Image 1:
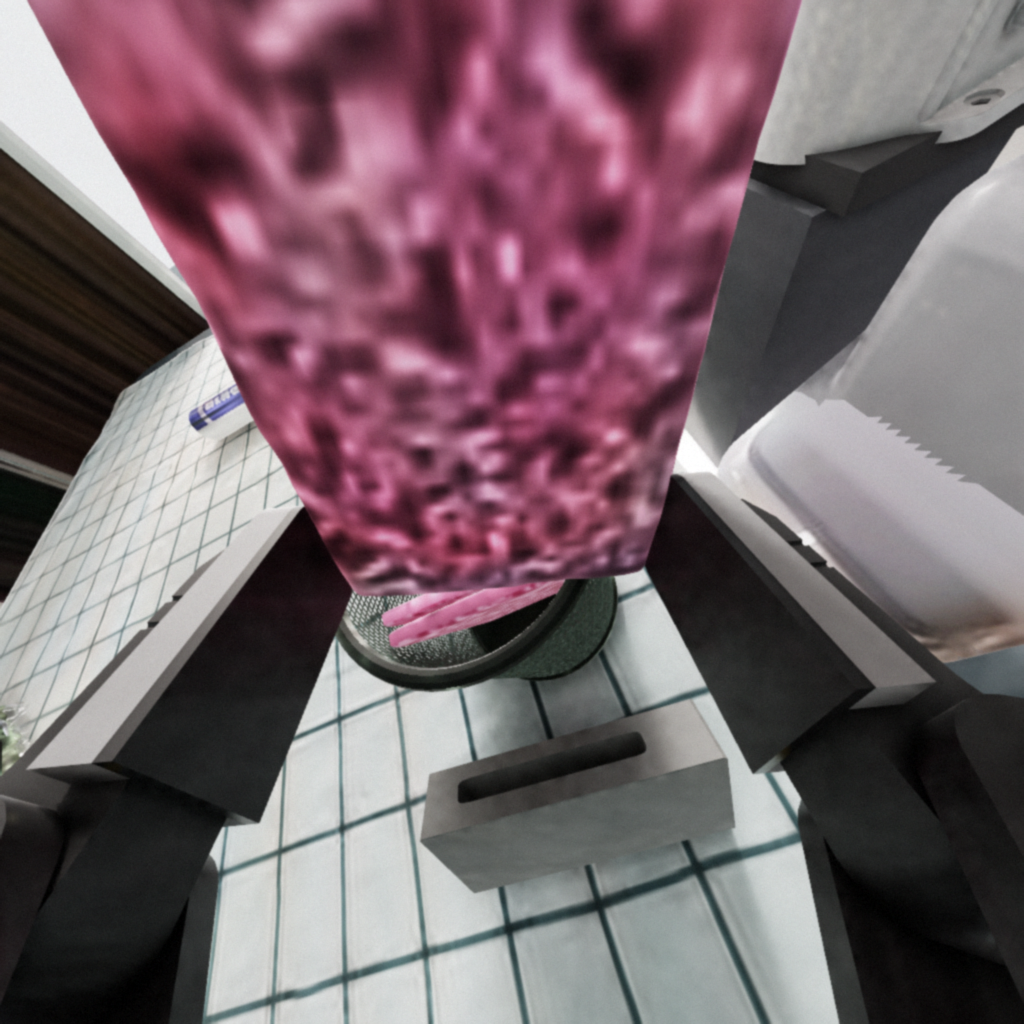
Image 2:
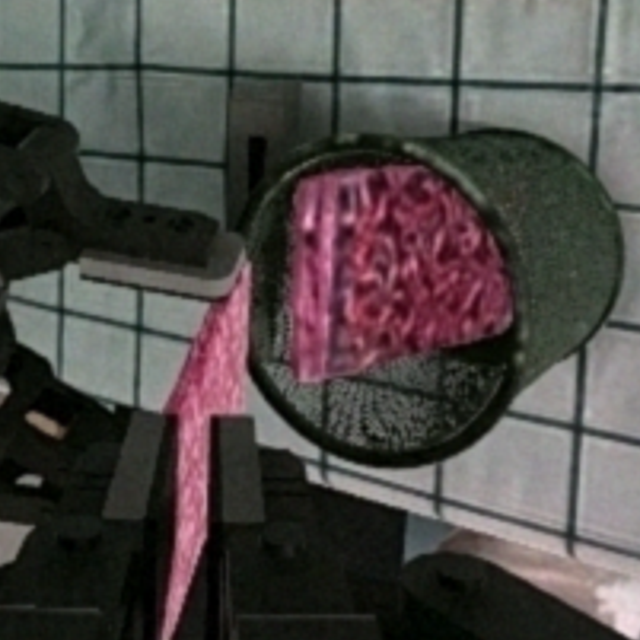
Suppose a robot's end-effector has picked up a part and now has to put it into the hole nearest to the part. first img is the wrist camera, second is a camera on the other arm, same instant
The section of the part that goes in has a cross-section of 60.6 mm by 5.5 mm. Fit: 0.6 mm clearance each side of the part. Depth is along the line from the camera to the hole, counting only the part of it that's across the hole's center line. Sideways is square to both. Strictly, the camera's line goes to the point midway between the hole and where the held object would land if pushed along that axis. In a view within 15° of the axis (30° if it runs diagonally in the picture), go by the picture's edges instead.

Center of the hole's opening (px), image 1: (548, 767)
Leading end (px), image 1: (502, 581)
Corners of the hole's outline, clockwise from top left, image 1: (458, 780), (639, 729), (648, 752), (456, 805)
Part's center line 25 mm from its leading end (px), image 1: (489, 479)
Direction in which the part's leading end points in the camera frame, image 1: [0.07, 0.80, 0.60]
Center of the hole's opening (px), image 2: (254, 223)
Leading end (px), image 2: (239, 343)
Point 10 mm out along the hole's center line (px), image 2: (254, 232)
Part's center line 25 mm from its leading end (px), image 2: (216, 403)
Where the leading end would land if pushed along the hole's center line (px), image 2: (245, 256)
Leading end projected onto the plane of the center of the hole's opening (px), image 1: (587, 767)
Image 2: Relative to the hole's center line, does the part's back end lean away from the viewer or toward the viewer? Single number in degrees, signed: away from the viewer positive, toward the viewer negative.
+15
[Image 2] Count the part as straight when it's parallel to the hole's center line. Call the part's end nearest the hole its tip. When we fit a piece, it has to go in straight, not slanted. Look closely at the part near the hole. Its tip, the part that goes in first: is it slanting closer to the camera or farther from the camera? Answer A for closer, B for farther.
A
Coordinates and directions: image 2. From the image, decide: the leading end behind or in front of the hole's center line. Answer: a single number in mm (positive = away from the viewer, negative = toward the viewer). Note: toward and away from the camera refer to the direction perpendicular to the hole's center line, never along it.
+11.9
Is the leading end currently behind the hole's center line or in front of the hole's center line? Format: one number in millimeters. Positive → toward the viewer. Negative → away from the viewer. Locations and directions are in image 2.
-11.9
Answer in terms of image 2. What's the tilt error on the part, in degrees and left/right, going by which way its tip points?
11° right
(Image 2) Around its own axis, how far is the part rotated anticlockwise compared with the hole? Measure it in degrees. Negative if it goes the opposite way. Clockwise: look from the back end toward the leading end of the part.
-3
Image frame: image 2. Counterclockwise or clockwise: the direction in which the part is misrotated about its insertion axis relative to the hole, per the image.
clockwise
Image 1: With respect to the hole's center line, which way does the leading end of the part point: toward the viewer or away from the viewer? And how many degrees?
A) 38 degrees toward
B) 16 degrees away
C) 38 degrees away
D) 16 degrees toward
B
